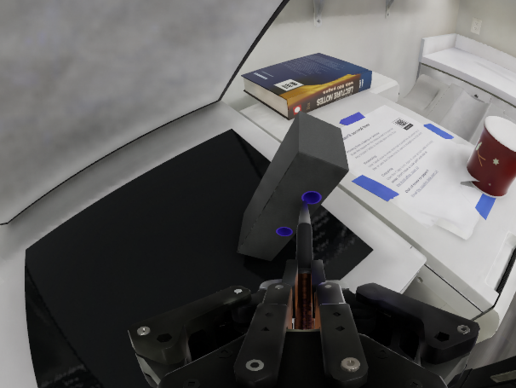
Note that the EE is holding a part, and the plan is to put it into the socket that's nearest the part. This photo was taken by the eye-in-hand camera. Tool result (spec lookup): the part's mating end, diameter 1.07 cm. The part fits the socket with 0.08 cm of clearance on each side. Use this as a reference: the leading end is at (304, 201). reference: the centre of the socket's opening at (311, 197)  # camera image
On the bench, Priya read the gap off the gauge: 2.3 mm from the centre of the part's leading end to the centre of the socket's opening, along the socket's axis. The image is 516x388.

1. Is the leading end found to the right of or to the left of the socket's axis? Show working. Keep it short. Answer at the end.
Leading end at (304, 201), socket at (311, 197)
Gap along the axis ≈ 2.3 mm
Pushed straight in, it lands at (304, 199)
Its miss has a component of 7.2 px to the left
Scale that way ≈ 1.37 px/mm
Offset = 7.2 / 1.37 = 5.3 mm
Answer: Left
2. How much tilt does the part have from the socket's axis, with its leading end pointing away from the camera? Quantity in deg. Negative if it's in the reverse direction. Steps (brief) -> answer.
If it were straight, the part would be seen about 50° from end-on
It's seen about 60° from end-on
Its rear end leans 60 - 50 = 10° further from the camera, so its leading end points nearer to the camera
Answer: -10
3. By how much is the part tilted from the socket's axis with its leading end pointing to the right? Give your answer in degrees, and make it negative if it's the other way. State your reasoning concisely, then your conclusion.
Leading end at (304, 201)
50 mm back along its center line: (304, 269)
If it were straight, that would be at (304, 264)
The difference has a component of 0.3 px to the left
At about 1.6 px/mm, that's 0.3 / 1.6 = 0.2 mm
Its rear end leans asin(0.2 / 50) = 0° that way
Answer: 0
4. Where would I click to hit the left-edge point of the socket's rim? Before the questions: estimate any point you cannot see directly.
(303, 197)
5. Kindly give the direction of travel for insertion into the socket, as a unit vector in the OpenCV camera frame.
[0.03, -0.72, 0.70]
